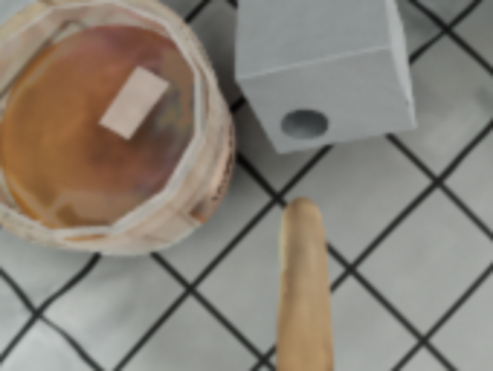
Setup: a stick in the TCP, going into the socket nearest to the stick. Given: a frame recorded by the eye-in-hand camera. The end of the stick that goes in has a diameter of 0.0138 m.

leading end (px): [301, 203]
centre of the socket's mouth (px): [304, 124]
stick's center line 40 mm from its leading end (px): [304, 330]
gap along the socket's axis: 29 mm
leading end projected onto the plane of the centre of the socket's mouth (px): [299, 123]
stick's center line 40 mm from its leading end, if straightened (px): [304, 332]

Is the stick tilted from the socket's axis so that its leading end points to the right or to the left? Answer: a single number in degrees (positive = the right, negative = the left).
0

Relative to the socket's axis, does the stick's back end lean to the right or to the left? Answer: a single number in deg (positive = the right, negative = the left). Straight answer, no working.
0

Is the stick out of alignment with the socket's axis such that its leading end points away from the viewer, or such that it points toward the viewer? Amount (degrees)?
away, 2°
